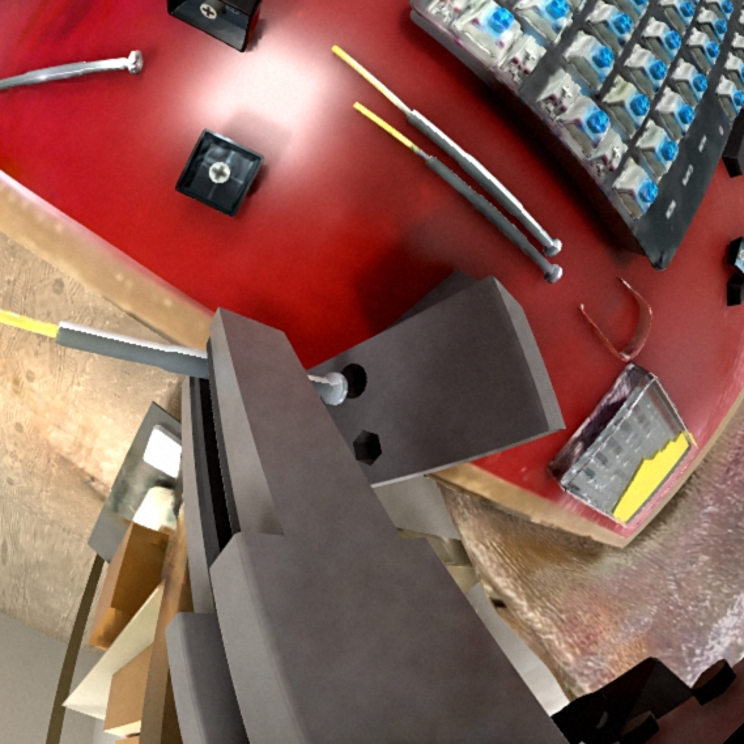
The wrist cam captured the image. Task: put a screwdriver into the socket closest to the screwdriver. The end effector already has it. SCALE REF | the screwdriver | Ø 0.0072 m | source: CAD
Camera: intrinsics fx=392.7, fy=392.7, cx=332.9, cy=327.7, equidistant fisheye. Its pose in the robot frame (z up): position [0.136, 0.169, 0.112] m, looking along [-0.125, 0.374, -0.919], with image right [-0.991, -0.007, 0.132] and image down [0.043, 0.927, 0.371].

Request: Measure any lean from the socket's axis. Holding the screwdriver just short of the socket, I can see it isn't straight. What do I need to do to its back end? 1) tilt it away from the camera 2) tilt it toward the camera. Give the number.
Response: 2
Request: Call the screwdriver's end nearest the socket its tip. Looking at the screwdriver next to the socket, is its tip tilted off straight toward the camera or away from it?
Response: Its tip is tilted off toward the camera.
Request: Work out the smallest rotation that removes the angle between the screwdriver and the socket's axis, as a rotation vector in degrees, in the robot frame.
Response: [-2, -5, -2]
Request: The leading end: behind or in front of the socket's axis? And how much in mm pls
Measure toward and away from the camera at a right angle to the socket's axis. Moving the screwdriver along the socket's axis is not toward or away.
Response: behind, 4 mm
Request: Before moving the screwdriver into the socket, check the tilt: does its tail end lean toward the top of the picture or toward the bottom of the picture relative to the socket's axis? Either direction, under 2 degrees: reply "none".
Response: none
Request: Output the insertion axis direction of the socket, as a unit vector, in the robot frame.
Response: [-0.72, 0.47, -0.51]
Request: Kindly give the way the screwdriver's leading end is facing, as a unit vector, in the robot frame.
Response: [-0.78, 0.45, -0.43]
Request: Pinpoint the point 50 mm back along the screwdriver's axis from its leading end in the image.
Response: (105, 342)
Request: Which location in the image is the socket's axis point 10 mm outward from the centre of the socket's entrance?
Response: (321, 375)
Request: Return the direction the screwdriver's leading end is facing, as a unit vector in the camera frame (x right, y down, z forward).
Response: [0.71, 0.23, 0.66]
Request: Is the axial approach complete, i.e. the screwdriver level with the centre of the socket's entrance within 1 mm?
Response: yes
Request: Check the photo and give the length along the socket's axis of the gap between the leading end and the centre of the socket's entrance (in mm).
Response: 0 mm
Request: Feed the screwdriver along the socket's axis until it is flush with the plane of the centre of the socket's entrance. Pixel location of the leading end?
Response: (338, 389)
